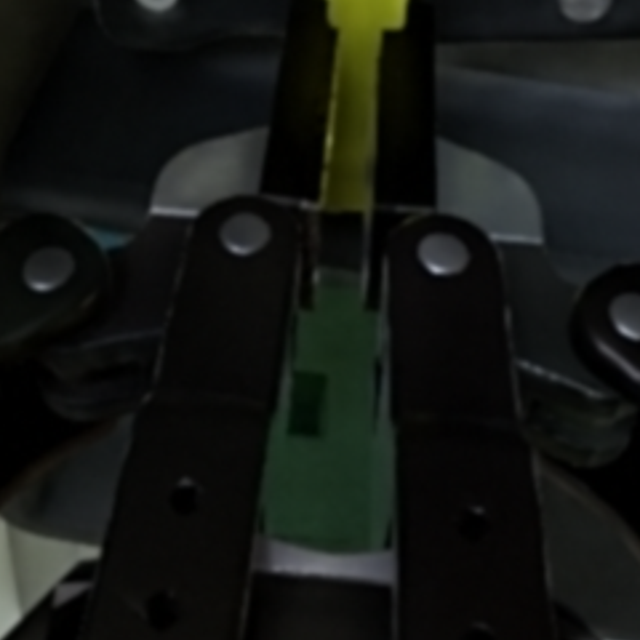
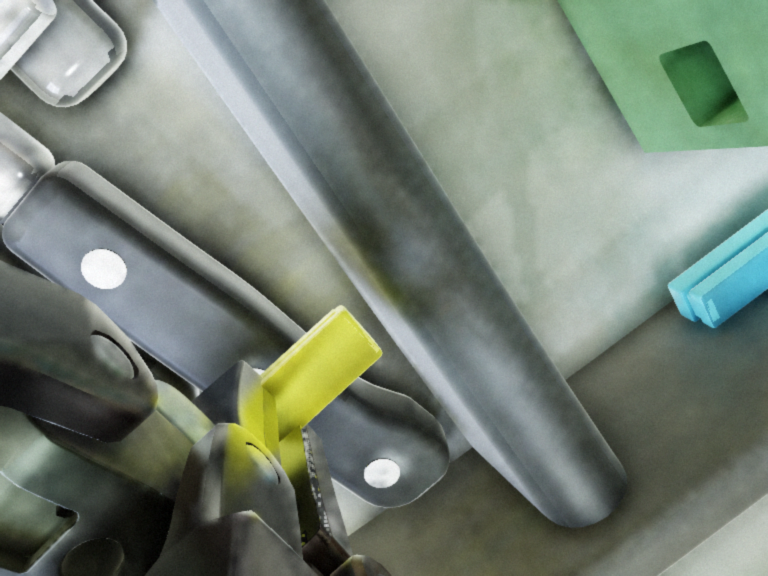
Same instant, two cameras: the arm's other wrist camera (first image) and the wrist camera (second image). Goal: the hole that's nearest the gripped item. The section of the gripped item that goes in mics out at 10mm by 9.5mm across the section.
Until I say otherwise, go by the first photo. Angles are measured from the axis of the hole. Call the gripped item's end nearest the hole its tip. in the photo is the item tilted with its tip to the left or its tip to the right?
right
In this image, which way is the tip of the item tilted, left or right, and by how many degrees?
Right, 6 degrees
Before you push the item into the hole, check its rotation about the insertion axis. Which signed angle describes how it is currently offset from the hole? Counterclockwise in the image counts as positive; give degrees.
+4°
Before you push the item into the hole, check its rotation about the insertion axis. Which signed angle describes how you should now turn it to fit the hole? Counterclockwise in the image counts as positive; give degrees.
-4°
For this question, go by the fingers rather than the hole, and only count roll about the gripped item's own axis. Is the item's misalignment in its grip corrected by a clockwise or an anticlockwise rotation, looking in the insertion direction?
Clockwise
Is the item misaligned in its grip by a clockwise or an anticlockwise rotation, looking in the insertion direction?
Anticlockwise
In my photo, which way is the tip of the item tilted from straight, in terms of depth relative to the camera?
Away from the camera
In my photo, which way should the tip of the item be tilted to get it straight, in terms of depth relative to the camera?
Toward the camera
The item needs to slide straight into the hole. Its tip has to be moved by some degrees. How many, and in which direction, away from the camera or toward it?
4 degrees, toward the camera.
